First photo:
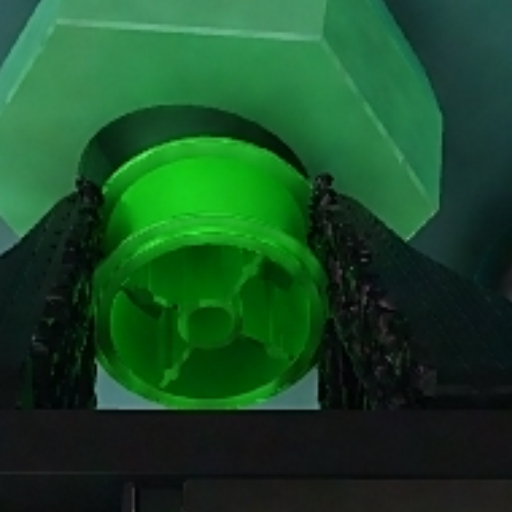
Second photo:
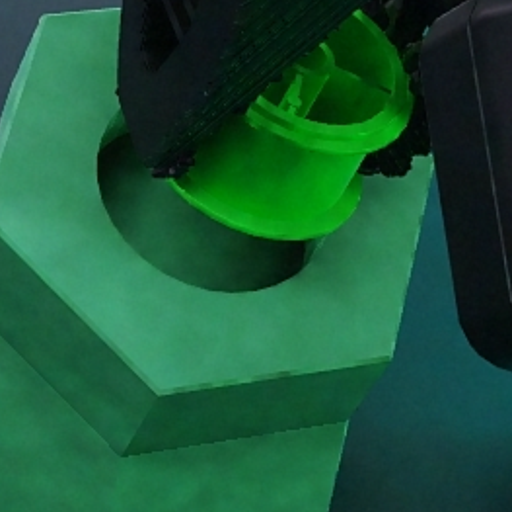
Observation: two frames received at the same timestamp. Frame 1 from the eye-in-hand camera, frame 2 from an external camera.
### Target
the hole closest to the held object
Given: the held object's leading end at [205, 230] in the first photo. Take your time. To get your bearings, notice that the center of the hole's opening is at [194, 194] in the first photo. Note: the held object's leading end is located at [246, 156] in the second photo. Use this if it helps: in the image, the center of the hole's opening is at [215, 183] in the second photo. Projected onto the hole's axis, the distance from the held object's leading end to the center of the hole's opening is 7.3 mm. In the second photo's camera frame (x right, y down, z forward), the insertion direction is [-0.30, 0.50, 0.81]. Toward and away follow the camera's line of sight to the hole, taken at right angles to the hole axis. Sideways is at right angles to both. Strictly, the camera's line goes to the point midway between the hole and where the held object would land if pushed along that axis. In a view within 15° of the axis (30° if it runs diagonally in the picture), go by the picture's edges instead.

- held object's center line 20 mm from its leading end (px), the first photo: [209, 316]
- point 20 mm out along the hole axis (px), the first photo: [175, 294]
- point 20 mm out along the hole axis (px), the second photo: [256, 112]
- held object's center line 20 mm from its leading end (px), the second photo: [301, 61]
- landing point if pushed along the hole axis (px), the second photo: [232, 181]
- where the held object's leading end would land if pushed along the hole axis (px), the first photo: [212, 195]
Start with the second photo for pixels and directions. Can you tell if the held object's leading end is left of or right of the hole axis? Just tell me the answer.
right
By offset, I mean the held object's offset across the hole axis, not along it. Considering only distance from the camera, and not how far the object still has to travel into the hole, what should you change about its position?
Move it closer to the camera
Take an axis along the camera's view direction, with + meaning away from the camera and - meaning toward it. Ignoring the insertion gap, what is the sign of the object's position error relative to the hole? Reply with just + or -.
+
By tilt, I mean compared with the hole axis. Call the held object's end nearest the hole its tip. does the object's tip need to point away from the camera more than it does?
yes
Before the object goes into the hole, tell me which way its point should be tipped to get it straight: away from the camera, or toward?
Away
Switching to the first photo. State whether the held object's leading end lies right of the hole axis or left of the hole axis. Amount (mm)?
right, 2.6 mm
